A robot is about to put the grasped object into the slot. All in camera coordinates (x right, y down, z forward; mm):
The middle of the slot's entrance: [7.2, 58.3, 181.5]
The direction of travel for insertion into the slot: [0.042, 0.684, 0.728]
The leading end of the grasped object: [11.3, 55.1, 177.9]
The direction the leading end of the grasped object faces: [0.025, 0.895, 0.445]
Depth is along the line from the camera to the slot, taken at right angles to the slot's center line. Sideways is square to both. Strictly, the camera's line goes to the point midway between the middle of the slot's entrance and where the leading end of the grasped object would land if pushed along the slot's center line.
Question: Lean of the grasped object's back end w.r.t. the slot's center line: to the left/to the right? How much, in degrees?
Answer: 0 deg
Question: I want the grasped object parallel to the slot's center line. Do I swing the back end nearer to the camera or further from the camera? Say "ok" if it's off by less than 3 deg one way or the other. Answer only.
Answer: nearer
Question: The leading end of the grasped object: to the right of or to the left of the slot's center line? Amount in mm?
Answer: right, 4.3 mm
